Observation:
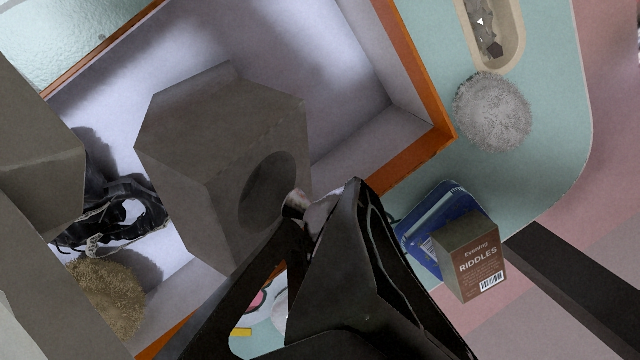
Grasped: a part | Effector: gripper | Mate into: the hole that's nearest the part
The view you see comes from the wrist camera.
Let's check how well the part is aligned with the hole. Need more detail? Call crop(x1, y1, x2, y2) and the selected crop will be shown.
crop(180, 100, 350, 270)
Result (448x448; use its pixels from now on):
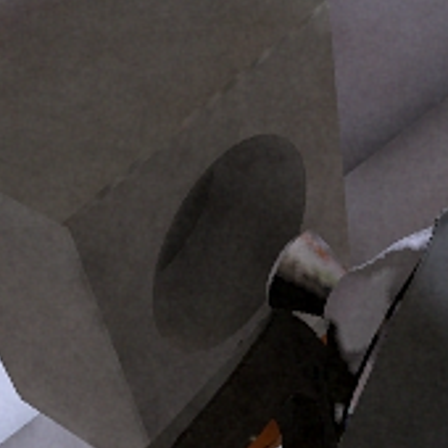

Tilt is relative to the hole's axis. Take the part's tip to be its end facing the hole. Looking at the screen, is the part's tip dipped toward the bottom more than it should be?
No

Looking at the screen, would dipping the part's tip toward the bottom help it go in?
Yes

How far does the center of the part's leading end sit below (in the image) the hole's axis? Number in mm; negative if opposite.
-1

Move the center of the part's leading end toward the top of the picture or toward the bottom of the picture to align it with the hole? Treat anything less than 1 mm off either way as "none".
none

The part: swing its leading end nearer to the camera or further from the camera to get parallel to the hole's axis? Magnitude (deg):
Further, 7°

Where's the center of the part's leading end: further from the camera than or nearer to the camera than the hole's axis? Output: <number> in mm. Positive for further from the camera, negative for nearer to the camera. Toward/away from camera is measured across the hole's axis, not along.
+1
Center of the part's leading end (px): (288, 266)
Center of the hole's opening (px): (235, 245)
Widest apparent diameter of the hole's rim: 239 px
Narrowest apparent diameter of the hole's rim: 122 px
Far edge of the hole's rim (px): (284, 269)
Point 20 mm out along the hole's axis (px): (344, 299)
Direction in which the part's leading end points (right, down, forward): [-0.85, -0.44, 0.30]
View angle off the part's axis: 70°
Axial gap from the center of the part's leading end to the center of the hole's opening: 9 mm
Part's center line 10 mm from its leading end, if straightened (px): (343, 293)
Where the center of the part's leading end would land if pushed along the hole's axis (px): (239, 241)
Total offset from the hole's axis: 1 mm
